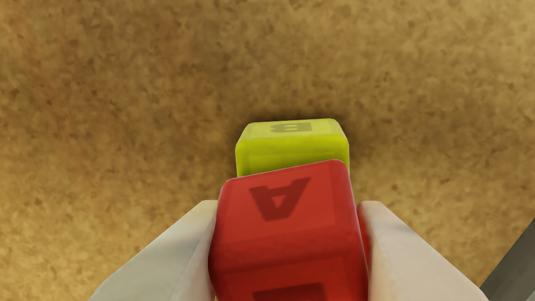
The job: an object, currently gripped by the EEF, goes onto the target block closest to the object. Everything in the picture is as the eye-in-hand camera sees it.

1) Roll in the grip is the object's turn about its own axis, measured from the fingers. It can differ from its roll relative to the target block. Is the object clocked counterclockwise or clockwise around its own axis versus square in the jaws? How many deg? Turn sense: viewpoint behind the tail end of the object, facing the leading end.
13 deg counterclockwise

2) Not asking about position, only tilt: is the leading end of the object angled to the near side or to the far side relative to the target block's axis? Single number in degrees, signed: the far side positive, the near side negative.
-14

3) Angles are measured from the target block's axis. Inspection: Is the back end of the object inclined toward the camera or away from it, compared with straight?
The back end is inclined 14° away from the camera.

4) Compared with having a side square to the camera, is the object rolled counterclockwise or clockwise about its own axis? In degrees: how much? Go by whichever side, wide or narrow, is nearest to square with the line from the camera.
13 deg counterclockwise

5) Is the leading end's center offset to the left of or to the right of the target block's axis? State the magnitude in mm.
0.2 mm right

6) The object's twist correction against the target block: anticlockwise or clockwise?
The twist correction is clockwise.

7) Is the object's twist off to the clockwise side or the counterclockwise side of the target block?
counterclockwise

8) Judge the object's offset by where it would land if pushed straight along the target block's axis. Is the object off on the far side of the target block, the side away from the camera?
Yes

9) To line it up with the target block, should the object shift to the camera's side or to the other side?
the camera's side
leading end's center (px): (294, 215)
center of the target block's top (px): (293, 194)
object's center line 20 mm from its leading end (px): (294, 263)
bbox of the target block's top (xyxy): [236, 139, 349, 245]
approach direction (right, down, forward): [0.05, -0.24, 0.97]
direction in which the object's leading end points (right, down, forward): [0.06, -0.47, 0.88]
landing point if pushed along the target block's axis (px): (294, 204)
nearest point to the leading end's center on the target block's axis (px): (294, 204)
